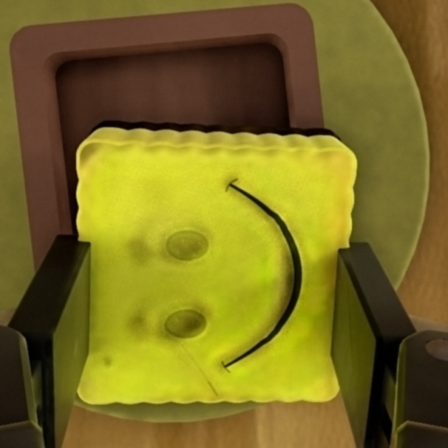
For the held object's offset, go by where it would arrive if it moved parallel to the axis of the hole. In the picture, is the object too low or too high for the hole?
It's too low in the picture.
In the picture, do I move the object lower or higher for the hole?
Move it higher in the picture.
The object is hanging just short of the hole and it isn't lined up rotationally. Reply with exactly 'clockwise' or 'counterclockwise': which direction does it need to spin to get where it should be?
counterclockwise
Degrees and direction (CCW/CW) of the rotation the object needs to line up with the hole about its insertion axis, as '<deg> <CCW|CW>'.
8 CCW
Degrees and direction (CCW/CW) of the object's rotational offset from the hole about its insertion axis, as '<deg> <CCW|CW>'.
8 CW
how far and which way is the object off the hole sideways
7.9 mm right
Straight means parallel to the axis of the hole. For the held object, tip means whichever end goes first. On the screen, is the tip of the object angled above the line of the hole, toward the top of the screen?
Yes
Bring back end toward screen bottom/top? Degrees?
Toward screen top, 11°
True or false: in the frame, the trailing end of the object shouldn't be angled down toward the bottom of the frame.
True
